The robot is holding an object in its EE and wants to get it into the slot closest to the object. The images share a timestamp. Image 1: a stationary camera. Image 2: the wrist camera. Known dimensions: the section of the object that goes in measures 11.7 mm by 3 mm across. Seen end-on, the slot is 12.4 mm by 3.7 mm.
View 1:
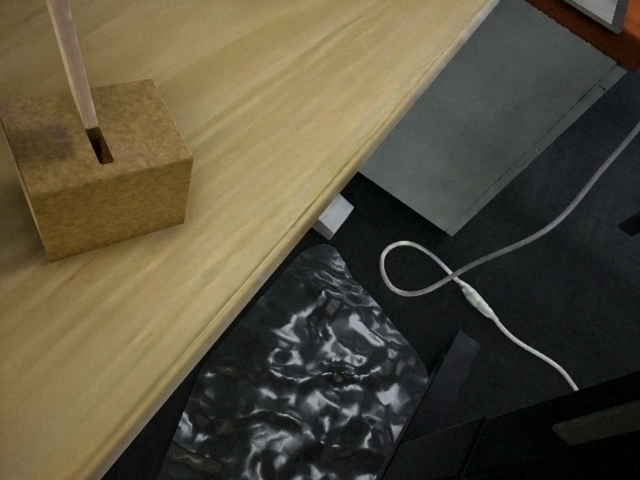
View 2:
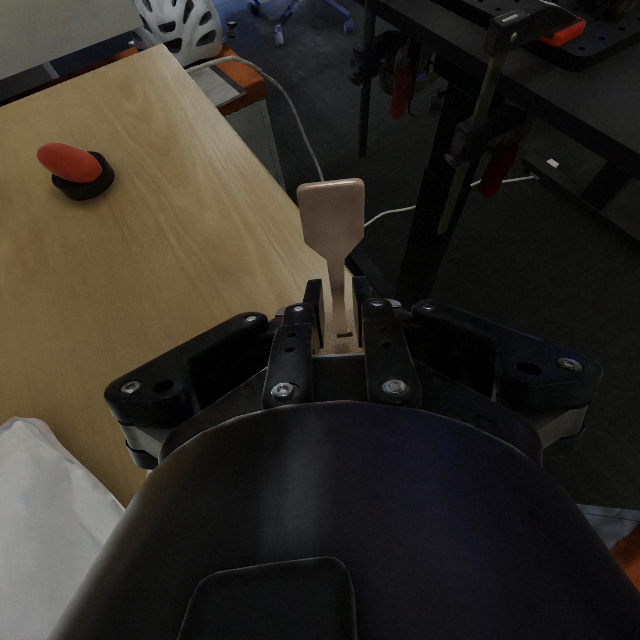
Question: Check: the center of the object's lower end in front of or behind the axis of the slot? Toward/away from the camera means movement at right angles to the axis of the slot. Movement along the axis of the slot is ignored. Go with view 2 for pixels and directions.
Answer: in front

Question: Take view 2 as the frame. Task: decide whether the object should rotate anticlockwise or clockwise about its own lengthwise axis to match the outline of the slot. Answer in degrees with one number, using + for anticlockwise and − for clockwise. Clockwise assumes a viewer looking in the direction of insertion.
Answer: 1.5

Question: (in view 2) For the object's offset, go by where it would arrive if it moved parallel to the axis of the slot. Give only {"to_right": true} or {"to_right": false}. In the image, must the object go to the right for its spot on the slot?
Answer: {"to_right": true}

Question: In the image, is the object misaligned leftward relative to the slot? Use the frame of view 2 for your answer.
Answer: Yes

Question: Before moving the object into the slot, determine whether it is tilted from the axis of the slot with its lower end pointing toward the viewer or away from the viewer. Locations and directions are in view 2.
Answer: away

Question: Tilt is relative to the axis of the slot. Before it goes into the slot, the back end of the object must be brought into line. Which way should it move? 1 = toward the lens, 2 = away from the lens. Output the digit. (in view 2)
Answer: 2
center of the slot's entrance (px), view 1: (99, 145)
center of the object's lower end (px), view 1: (86, 114)
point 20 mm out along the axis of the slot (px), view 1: (94, 90)
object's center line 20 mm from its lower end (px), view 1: (70, 53)
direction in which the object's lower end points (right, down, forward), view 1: [-0.22, 0.45, 0.86]
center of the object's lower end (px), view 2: (340, 332)
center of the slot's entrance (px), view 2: (344, 335)
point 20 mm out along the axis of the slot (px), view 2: (344, 323)
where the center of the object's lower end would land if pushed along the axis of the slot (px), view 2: (341, 337)
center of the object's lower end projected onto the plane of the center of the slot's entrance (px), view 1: (89, 138)

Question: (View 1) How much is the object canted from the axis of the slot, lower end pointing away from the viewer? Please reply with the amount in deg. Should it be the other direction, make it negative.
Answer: 1.1

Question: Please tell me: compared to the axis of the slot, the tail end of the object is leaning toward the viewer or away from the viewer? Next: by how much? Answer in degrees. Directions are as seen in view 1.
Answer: 1.1° toward
